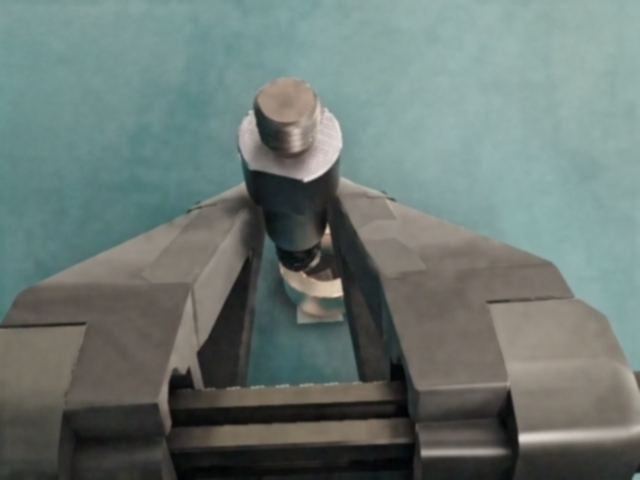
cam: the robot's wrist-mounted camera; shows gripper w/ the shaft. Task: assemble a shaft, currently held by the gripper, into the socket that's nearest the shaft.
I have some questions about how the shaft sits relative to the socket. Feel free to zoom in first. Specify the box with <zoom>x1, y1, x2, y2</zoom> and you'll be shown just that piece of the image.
<zoom>190, 130, 400, 340</zoom>
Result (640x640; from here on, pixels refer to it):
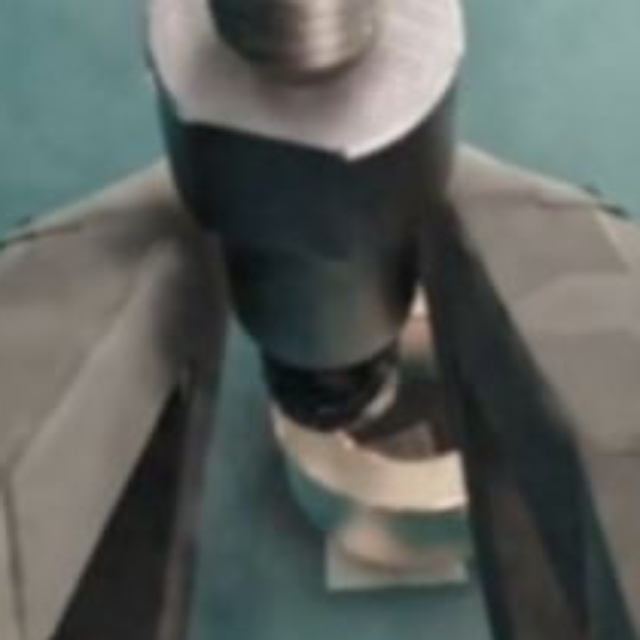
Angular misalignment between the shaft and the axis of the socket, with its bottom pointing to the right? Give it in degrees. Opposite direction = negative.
-3
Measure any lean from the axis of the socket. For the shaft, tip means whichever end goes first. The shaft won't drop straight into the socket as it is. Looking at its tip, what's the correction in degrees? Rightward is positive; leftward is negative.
+3°
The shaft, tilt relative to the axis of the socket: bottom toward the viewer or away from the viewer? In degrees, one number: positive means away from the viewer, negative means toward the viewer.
11
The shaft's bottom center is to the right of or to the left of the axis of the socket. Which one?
Left
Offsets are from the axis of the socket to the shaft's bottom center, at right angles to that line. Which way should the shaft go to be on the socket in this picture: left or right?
right
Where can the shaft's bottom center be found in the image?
(333, 379)
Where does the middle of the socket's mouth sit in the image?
(414, 387)
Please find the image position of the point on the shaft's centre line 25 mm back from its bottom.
(322, 247)
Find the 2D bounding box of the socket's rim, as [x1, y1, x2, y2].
[327, 316, 500, 460]
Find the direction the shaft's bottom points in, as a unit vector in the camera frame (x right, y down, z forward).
[0.00, 0.42, 0.91]
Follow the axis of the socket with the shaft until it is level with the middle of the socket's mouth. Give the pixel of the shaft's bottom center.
(336, 400)
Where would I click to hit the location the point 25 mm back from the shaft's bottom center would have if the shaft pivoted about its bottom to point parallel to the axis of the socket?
(300, 198)
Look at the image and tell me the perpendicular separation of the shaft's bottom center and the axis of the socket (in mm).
6.9 mm
